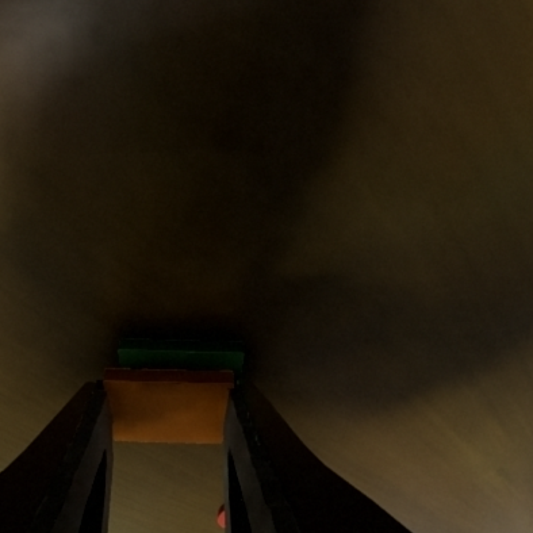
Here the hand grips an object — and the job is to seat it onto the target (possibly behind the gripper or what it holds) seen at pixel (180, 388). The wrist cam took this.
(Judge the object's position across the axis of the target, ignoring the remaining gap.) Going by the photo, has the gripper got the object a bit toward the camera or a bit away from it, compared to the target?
A bit away from the camera, 1.0 mm.

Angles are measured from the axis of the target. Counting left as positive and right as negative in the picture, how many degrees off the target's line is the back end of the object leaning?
-2°

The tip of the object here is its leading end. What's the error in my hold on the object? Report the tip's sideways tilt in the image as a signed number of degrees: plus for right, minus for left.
-2°

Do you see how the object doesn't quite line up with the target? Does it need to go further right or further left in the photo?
It needs to go further right.

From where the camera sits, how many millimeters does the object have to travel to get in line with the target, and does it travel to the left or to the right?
2.4 mm, to the right
